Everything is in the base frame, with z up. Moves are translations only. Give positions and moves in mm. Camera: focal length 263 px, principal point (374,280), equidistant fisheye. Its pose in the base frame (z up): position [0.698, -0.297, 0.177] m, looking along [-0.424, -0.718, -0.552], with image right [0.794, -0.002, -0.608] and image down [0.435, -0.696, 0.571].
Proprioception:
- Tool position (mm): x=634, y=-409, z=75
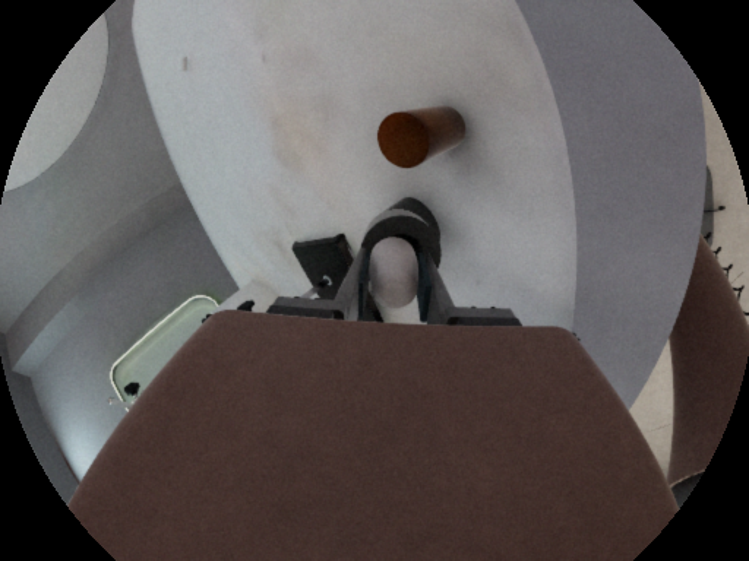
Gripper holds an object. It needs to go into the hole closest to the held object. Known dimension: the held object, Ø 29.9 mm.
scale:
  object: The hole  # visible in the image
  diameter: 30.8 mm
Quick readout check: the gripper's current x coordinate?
634
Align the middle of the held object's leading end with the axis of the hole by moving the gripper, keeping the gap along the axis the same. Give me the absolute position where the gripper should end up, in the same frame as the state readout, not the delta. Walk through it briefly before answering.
Now at x=634, y=-409, z=75
Move by x=5, y=0, z=-3
x: 634 + 5 = 639
y: -409 + 0 = -409
z: 75 - 3 = 72
So: x=639, y=-409, z=72
